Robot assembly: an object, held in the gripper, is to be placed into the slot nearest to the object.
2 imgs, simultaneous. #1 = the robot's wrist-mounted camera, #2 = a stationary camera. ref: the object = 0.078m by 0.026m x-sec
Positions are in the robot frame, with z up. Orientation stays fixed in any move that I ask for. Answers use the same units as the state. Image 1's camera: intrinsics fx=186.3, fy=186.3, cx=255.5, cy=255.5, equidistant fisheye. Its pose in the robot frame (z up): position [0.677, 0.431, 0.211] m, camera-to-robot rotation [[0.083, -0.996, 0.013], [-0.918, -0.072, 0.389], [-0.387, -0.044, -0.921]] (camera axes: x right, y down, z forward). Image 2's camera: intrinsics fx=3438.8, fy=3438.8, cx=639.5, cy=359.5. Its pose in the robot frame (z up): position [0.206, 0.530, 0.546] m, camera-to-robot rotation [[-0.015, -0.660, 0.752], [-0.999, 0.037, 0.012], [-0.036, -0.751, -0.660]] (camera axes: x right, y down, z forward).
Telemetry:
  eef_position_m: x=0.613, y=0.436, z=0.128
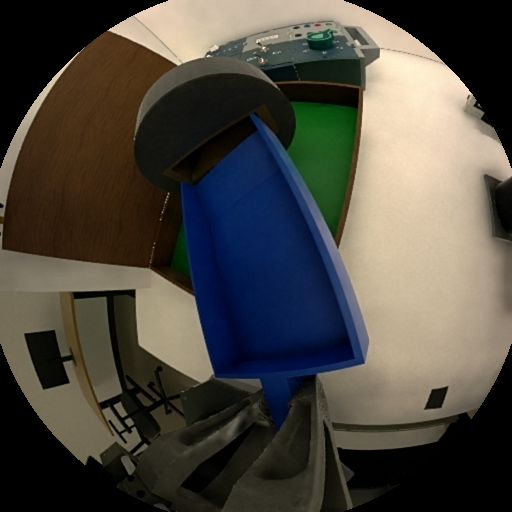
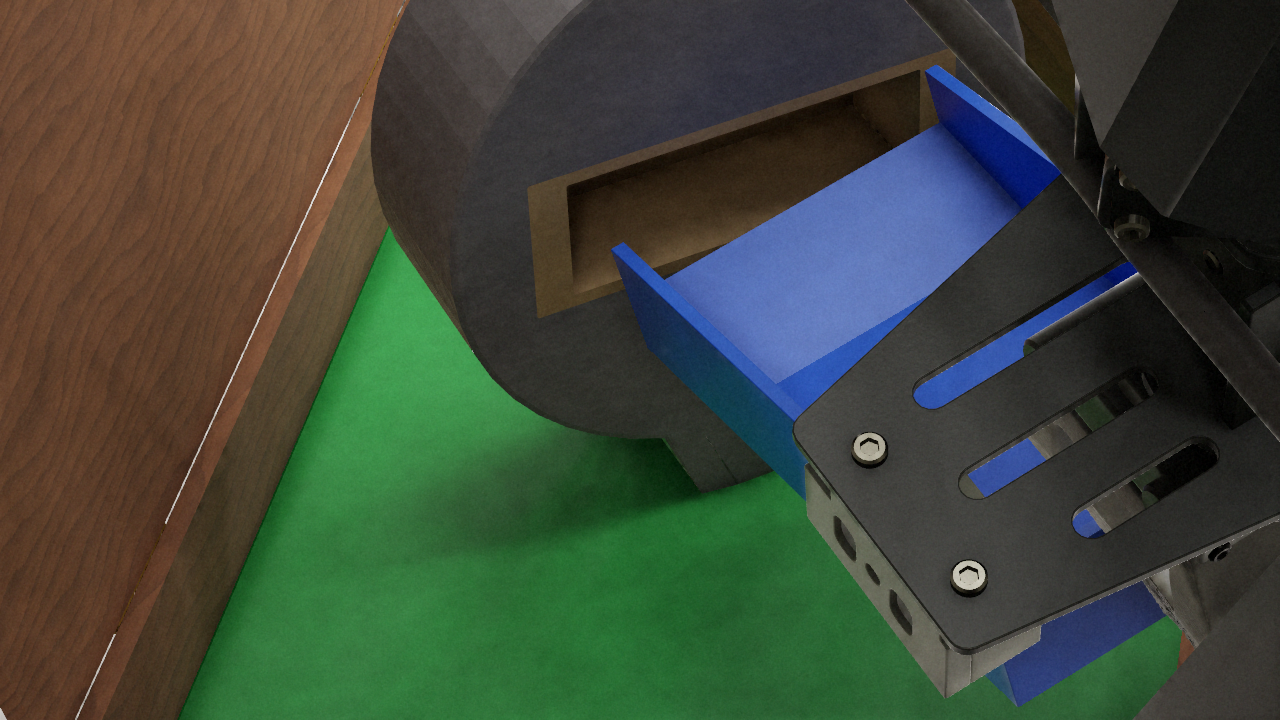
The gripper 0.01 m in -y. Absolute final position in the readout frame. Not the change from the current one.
x=0.613, y=0.426, z=0.128
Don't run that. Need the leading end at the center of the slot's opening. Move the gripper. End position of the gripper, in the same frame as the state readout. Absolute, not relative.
x=0.624, y=0.445, z=0.126
